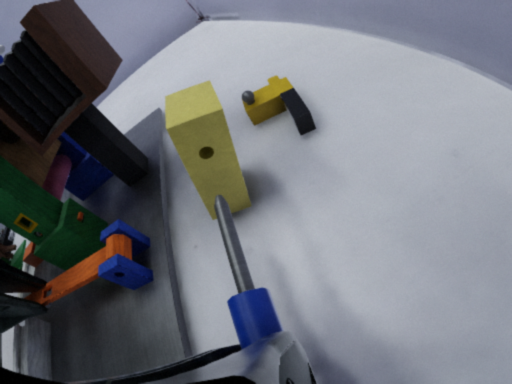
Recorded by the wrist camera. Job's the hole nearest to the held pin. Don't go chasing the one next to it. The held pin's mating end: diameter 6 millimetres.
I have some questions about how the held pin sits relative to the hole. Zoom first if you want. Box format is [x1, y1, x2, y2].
[140, 100, 290, 250]
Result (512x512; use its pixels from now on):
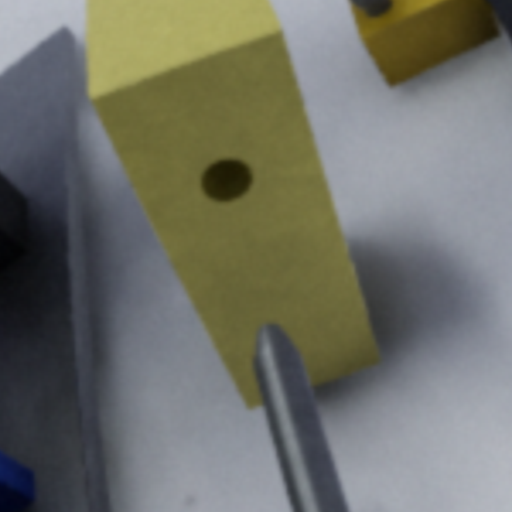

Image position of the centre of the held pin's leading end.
[268, 328]

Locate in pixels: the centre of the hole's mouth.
[226, 180]

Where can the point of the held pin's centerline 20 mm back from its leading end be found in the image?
[308, 469]

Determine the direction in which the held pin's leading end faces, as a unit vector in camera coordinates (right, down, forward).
[-0.30, -0.78, 0.55]

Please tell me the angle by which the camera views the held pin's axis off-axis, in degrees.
55°

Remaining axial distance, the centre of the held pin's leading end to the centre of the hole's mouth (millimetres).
23 mm

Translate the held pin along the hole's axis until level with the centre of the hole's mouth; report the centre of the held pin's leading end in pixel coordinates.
[236, 213]

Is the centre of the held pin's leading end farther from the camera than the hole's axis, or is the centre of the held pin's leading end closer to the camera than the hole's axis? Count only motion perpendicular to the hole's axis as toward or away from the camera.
farther

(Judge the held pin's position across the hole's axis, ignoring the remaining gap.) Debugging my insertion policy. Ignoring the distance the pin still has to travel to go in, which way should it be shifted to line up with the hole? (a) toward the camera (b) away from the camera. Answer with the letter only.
a

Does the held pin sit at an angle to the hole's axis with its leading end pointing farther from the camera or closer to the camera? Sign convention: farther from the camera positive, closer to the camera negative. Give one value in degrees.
-7

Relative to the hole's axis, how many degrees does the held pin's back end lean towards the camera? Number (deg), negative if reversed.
-7
